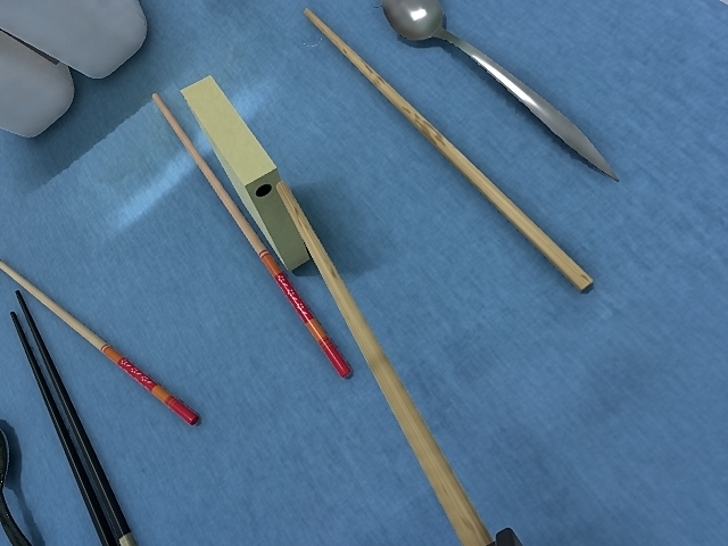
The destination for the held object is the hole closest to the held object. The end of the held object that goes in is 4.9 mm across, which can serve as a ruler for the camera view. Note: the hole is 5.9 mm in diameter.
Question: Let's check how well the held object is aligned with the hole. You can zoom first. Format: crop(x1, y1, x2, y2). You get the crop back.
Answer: crop(230, 110, 370, 250)
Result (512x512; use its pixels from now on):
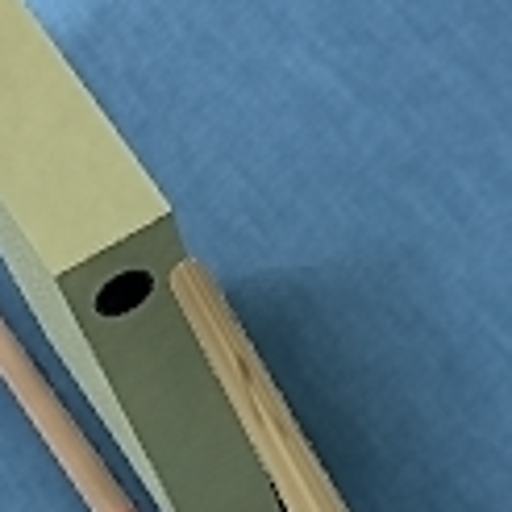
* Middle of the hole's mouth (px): (124, 293)
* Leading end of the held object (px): (185, 271)
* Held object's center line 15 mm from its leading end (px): (244, 379)
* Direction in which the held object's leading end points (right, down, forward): [-0.46, -0.77, 0.44]
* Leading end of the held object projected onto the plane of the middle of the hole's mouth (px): (147, 217)
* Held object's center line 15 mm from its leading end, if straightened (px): (263, 381)
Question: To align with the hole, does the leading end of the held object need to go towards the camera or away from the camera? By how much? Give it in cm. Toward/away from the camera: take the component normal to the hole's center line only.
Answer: Away, 0.88 cm
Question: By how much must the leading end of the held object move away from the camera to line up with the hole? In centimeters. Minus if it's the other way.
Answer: +0.88
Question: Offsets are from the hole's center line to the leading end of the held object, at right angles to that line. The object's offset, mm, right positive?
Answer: 6.4 mm
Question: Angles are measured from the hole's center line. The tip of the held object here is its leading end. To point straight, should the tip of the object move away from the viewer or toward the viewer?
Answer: toward
